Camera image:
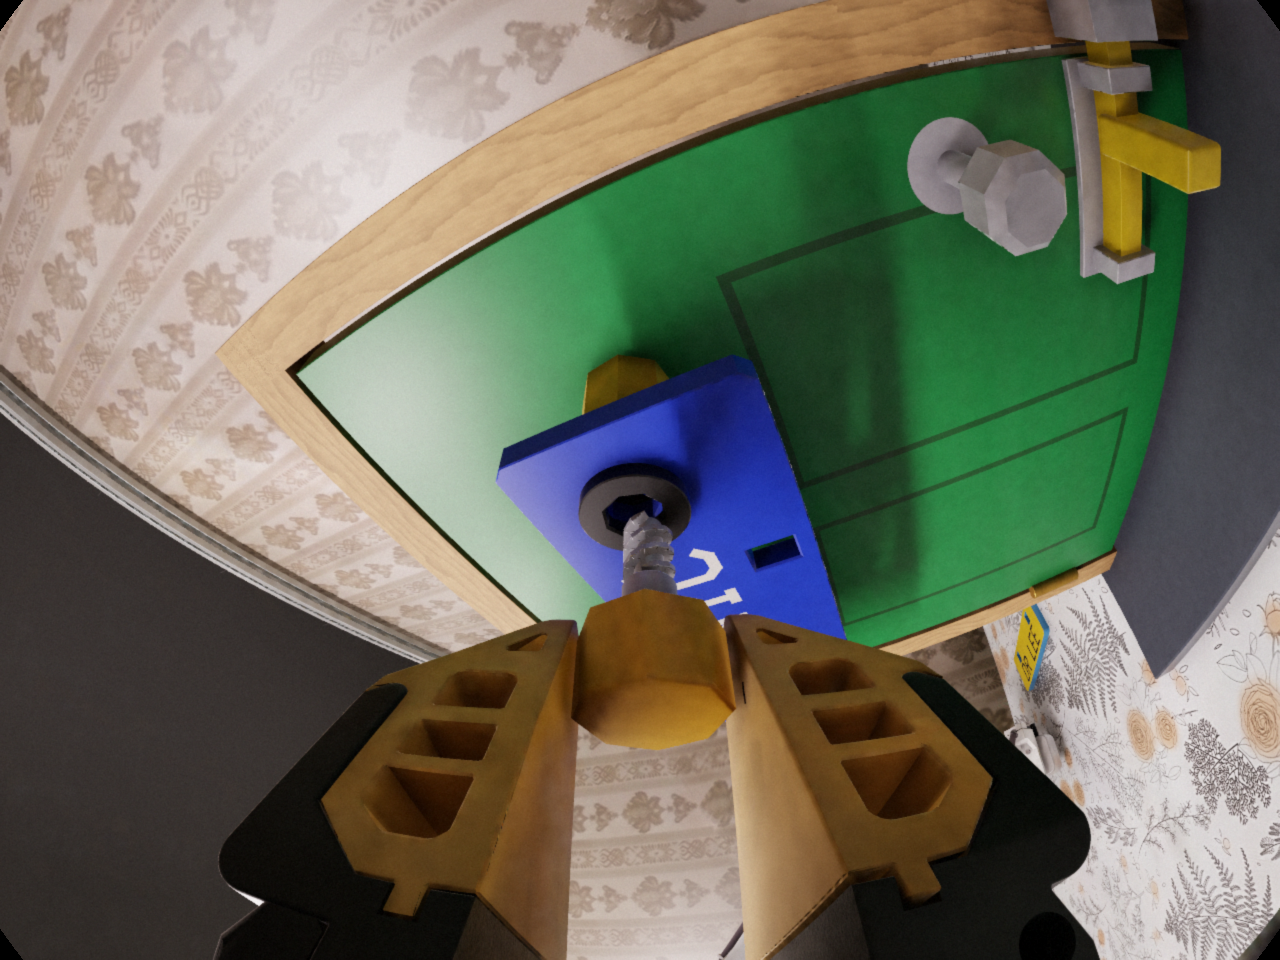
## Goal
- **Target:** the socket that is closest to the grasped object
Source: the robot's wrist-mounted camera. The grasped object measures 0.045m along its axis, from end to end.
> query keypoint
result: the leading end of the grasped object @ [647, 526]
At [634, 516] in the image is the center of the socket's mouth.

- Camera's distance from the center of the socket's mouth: 11.4 cm
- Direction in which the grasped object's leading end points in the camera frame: [-0.01, -0.60, 0.80]
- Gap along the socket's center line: 0.0016 m
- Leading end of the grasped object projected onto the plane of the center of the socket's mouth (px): [647, 521]

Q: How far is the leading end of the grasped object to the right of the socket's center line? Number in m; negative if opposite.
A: 0.0026

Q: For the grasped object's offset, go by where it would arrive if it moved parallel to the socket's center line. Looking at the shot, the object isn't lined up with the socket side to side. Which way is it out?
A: Right

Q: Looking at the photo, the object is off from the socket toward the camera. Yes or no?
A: No

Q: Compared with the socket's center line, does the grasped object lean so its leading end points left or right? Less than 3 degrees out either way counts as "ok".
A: ok

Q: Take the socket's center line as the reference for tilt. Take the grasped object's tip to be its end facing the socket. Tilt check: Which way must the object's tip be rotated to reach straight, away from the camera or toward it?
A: The tip must be rotated 6° toward the camera.
